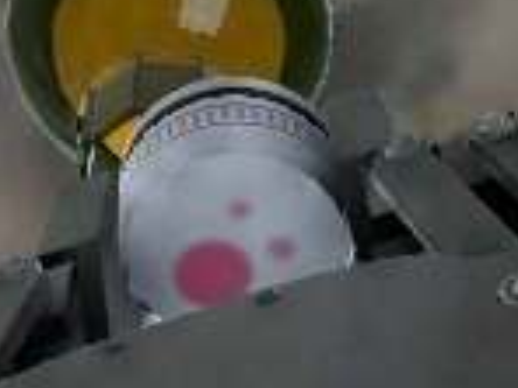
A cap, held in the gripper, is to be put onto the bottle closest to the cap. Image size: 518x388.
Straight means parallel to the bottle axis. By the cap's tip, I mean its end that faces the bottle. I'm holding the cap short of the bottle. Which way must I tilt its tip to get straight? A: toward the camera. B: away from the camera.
A
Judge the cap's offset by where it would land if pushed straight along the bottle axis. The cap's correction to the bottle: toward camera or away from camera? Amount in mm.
Away from camera, 4 mm.
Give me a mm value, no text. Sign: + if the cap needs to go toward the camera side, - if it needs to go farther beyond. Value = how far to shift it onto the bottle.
-4
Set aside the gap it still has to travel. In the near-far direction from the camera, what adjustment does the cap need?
Move it farther from the camera.
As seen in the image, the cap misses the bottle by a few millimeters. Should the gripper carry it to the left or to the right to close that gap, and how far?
To the left, 9 mm
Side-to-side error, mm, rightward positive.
9 mm
